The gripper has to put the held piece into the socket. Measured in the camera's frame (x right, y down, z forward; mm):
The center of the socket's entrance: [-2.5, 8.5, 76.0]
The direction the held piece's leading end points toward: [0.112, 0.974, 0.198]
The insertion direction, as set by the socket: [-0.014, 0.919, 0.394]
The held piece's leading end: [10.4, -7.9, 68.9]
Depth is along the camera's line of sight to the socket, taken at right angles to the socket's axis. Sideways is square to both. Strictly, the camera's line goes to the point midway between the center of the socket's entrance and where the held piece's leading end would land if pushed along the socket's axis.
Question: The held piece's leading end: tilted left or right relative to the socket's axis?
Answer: Right

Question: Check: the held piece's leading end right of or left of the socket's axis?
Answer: Right

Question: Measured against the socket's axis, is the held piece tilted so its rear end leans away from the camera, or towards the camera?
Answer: Away
